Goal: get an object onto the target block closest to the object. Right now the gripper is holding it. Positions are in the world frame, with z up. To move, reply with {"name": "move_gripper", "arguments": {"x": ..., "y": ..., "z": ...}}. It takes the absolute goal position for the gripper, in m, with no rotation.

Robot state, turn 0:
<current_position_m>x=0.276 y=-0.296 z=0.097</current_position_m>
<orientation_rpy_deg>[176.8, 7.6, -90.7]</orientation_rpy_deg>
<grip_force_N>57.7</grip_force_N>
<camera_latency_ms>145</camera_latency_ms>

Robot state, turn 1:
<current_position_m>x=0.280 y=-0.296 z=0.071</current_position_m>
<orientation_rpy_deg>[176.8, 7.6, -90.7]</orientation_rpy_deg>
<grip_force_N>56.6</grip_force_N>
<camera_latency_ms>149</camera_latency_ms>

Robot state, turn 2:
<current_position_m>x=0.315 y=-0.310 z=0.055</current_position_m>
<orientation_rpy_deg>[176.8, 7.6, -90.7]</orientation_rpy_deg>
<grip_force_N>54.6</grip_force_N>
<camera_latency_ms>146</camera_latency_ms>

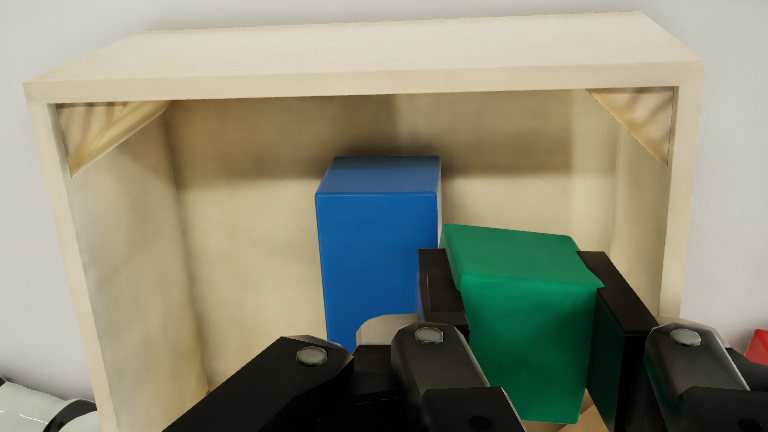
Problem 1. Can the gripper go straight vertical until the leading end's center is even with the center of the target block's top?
{"name": "move_gripper", "arguments": {"x": 0.315, "y": -0.310, "z": 0.042}}
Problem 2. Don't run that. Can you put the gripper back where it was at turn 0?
{"name": "move_gripper", "arguments": {"x": 0.276, "y": -0.296, "z": 0.097}}
